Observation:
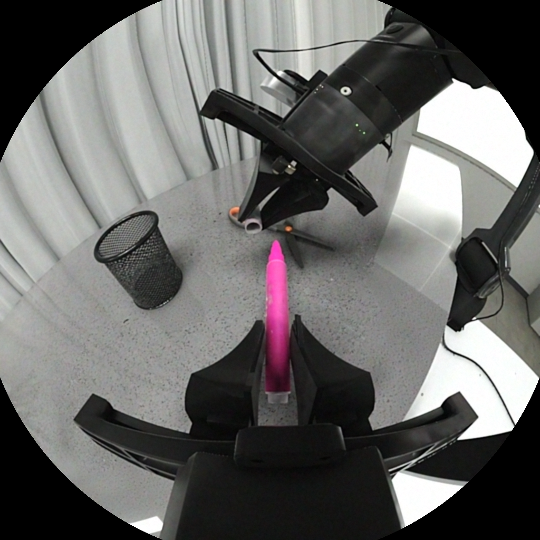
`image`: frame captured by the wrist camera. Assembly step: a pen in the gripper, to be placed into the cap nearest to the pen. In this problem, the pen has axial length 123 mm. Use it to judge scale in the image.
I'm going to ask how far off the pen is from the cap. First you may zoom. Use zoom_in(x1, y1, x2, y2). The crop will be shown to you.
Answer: zoom_in(210, 180, 310, 280)
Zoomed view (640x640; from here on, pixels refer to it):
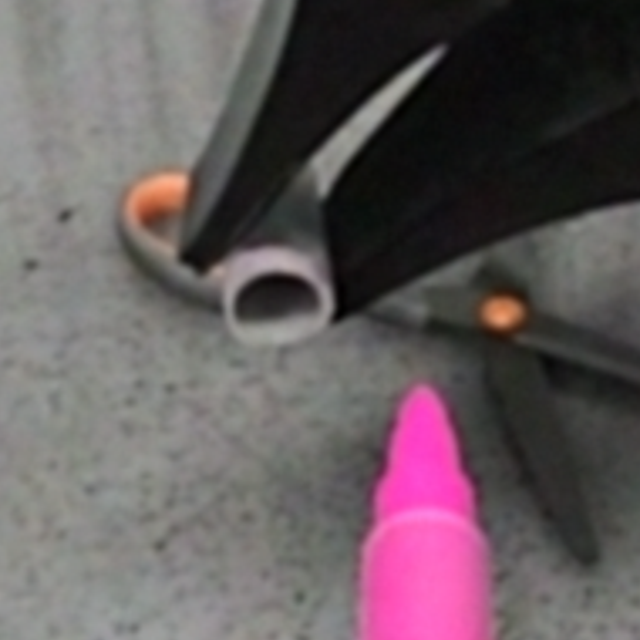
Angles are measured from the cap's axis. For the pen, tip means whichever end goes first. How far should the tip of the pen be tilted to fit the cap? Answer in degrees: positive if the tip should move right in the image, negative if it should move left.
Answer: -7°
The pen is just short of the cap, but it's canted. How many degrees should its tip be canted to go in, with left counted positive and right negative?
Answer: +7°
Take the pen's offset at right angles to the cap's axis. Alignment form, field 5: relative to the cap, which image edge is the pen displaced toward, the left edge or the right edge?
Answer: Right edge
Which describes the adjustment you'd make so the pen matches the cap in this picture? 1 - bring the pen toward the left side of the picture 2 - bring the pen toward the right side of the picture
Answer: 1
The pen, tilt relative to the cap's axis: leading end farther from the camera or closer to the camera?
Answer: Closer
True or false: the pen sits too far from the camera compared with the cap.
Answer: True
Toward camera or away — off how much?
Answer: 5.8 mm away from the camera.
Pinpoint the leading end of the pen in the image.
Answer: (422, 391)
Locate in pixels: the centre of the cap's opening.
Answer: (277, 307)
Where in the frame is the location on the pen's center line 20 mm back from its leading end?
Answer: (424, 513)
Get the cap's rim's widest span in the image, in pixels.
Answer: 90
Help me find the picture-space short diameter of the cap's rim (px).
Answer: 71
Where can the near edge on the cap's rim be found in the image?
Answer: (270, 271)
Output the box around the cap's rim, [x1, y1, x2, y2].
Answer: [232, 270, 322, 341]
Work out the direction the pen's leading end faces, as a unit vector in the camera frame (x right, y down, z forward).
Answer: [0.00, -0.83, 0.56]
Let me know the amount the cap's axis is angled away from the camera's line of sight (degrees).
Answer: 38
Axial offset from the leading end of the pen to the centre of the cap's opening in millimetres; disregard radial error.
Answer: 15.0 mm
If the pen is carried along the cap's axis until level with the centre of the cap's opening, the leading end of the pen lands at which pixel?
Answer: (408, 321)
